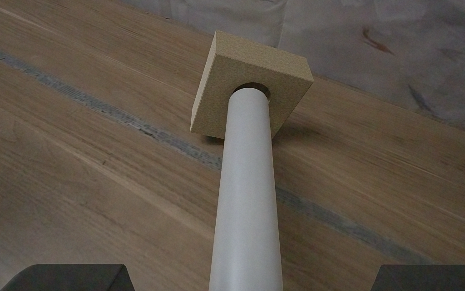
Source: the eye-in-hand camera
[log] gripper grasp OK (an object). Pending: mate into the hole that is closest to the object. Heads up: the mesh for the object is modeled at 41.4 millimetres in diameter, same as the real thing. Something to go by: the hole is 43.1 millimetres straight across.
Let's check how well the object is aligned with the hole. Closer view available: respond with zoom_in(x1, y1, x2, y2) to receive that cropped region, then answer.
zoom_in(190, 20, 390, 220)
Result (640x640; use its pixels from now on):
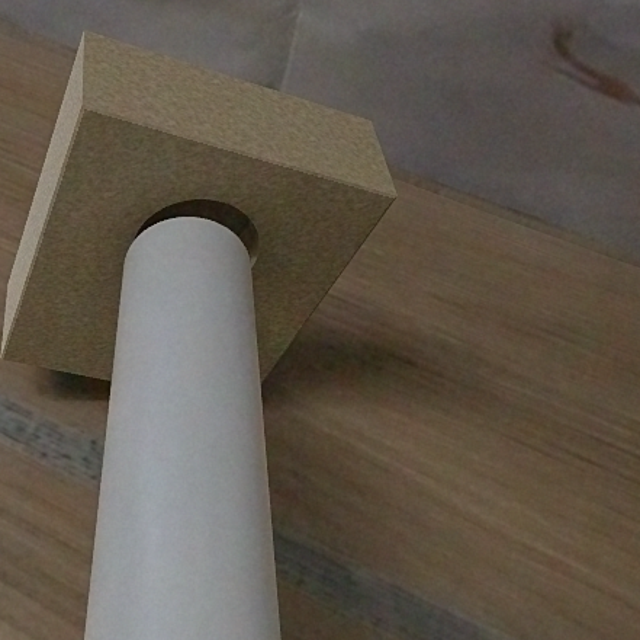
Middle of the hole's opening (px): [195, 250]
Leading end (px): [187, 268]
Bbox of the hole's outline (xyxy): [132, 199, 259, 296]
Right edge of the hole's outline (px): [259, 243]
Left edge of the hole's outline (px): [132, 257]
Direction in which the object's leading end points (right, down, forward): [0.05, -0.71, 0.71]
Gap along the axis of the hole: 11.3 mm
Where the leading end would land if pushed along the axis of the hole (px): [184, 245]
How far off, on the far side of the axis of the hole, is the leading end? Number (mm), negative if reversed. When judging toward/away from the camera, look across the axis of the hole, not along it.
-2.8
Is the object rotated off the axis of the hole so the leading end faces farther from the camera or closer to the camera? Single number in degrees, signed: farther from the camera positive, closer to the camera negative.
+8
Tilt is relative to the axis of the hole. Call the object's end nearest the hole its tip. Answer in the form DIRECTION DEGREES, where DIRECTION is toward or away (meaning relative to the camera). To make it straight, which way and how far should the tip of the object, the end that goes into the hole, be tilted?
toward 8
